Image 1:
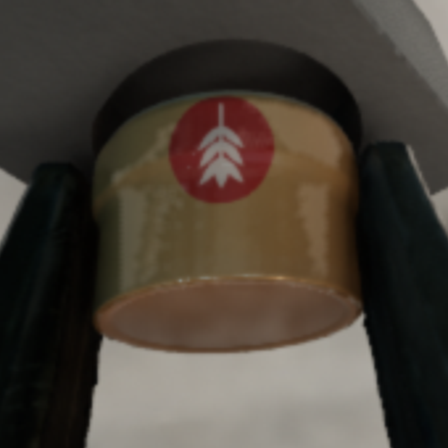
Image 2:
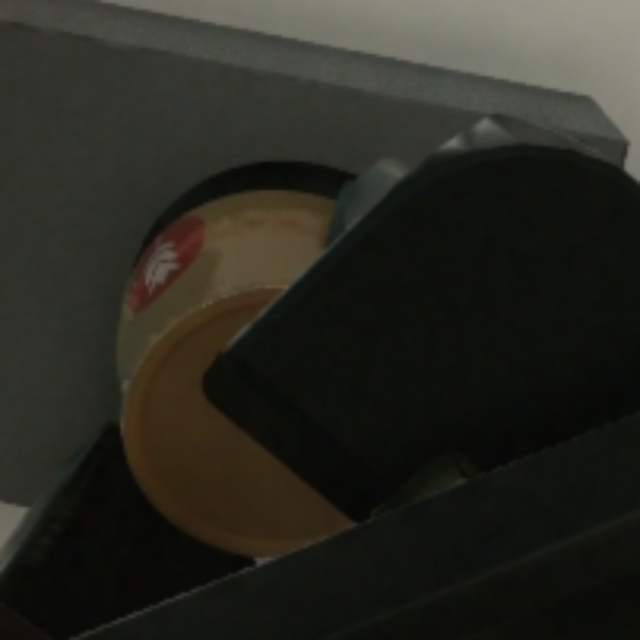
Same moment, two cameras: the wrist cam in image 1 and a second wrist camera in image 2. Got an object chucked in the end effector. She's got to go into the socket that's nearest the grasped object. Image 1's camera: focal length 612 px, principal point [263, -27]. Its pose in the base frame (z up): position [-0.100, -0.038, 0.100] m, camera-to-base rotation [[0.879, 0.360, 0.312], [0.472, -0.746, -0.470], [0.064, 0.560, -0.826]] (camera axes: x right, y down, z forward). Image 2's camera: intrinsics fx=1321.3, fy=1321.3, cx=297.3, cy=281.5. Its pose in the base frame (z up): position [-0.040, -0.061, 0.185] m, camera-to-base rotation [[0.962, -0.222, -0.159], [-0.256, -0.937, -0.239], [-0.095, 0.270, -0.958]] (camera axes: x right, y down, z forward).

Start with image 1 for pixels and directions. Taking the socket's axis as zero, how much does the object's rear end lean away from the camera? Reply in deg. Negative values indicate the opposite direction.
12
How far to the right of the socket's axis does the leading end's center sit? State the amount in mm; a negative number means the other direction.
-0.3
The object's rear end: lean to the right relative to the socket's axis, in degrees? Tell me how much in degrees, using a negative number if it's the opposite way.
0
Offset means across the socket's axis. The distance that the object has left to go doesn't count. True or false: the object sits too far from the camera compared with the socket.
False
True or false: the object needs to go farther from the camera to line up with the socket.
True
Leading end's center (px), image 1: [227, 156]
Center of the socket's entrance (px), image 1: [229, 143]
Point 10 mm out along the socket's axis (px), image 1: [231, 201]
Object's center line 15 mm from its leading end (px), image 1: [228, 266]
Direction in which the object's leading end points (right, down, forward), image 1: [-0.05, -0.72, 0.69]
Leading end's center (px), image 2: [276, 331]
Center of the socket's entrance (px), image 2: [291, 330]
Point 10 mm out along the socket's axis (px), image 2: [282, 357]
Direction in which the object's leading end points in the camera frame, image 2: [-0.04, -0.43, 0.90]
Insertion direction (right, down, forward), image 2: [0.10, -0.27, 0.96]
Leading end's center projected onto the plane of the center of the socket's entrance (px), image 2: [280, 321]
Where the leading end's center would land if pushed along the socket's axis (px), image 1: [227, 136]
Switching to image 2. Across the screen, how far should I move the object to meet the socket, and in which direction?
1.6 mm to the right
